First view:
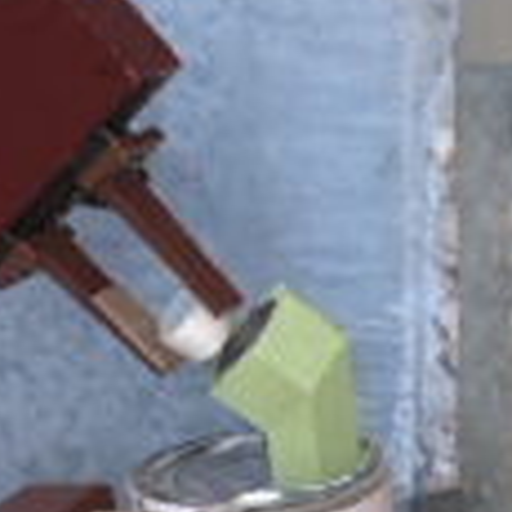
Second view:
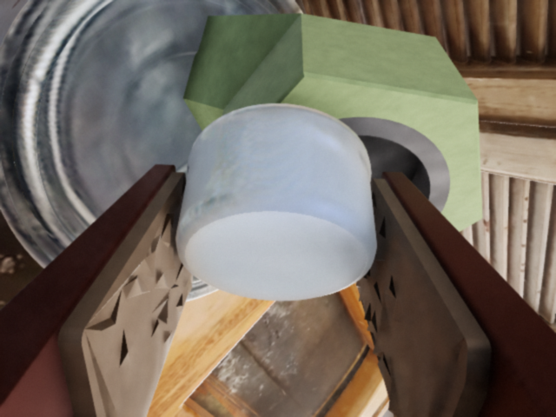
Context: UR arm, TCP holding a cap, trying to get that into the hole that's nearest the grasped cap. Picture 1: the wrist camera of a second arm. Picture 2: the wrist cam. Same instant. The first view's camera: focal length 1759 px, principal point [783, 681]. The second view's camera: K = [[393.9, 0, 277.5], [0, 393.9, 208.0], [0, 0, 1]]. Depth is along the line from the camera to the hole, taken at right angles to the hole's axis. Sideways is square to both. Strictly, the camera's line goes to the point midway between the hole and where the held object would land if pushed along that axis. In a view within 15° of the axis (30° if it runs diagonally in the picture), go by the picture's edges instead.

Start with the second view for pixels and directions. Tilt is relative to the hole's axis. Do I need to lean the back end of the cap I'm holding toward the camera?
Yes.
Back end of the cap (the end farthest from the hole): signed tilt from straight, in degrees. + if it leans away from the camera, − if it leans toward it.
9°
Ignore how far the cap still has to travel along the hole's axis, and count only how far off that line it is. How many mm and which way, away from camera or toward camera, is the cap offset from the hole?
14.1 mm toward the camera.
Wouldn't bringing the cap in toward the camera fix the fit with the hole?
No
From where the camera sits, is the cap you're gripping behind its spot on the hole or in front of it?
In front
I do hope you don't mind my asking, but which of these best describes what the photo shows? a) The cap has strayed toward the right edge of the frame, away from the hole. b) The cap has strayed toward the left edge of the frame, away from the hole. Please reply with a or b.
b
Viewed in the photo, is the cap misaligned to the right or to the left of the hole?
Left
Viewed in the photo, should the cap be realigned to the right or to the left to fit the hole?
Right
